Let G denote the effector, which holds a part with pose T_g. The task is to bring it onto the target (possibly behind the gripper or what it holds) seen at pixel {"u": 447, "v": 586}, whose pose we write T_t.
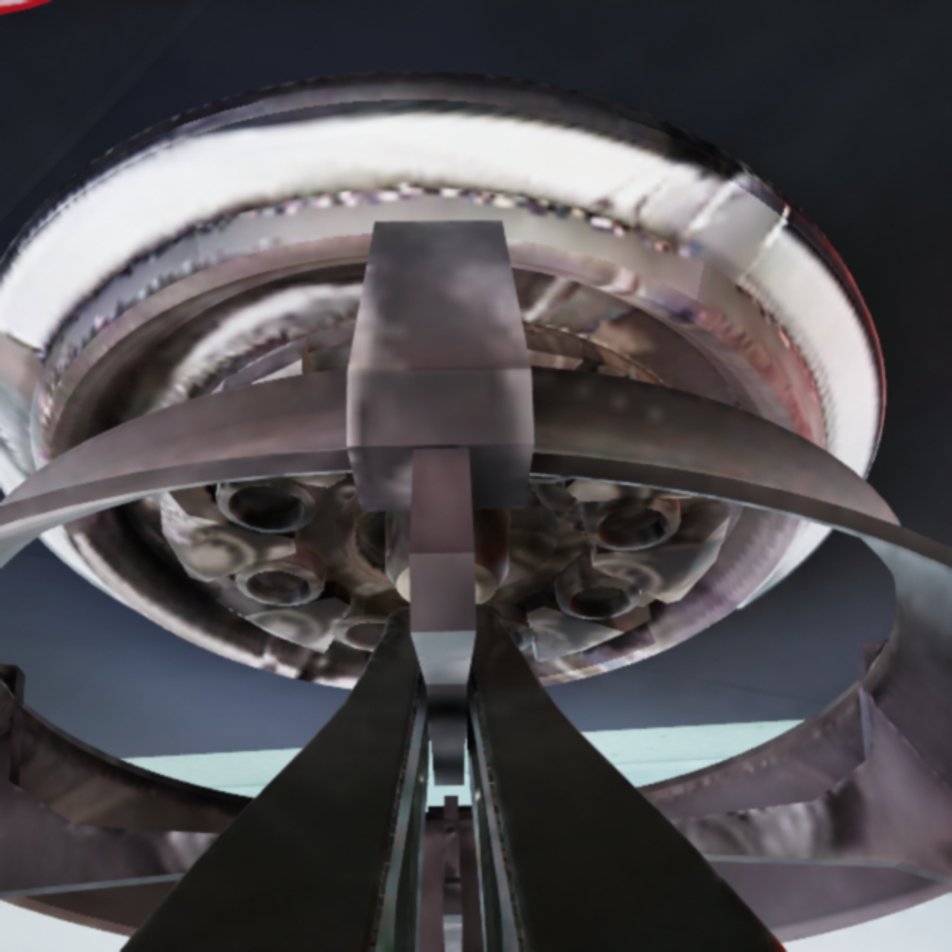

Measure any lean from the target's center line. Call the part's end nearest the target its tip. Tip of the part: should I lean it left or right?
Right.
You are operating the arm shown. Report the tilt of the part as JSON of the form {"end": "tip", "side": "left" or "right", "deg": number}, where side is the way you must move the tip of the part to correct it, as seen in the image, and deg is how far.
{"end": "tip", "side": "right", "deg": 2}
